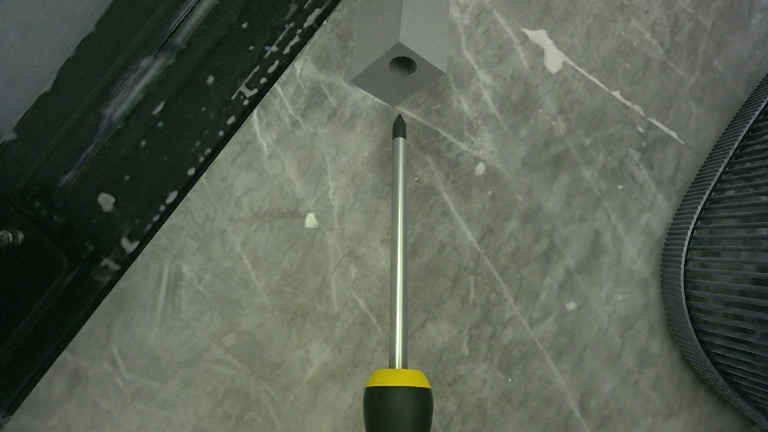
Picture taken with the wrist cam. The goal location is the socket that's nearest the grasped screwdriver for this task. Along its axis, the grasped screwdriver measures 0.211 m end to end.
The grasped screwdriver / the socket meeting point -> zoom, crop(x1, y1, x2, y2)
crop(320, 40, 450, 170)
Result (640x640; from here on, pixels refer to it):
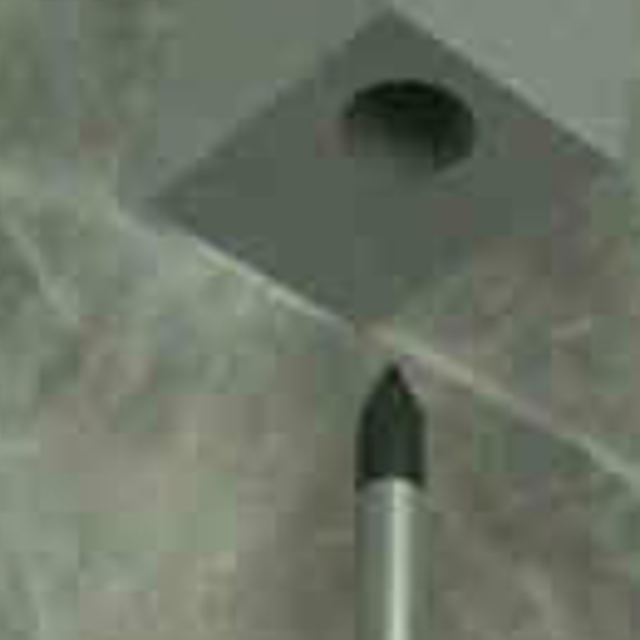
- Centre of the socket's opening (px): (407, 130)
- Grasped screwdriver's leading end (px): (391, 366)
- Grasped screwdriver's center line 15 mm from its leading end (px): (391, 511)
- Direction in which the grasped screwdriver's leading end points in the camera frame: [0.02, -0.90, 0.44]
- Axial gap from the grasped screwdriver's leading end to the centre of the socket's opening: 19.2 mm
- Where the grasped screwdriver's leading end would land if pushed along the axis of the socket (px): (409, 183)
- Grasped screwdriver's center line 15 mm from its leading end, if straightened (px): (377, 519)
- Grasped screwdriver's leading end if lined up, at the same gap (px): (389, 317)

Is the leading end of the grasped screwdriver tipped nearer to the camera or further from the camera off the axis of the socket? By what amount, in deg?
5° further

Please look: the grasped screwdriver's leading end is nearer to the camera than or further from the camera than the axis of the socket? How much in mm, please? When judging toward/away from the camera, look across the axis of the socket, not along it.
6.7 mm further

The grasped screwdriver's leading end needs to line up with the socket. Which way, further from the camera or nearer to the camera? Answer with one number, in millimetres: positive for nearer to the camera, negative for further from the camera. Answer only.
6.7

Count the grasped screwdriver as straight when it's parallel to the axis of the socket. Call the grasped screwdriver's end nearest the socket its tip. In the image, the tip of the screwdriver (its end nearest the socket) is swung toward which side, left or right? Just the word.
left

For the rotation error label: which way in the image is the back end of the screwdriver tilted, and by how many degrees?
Right, 4°
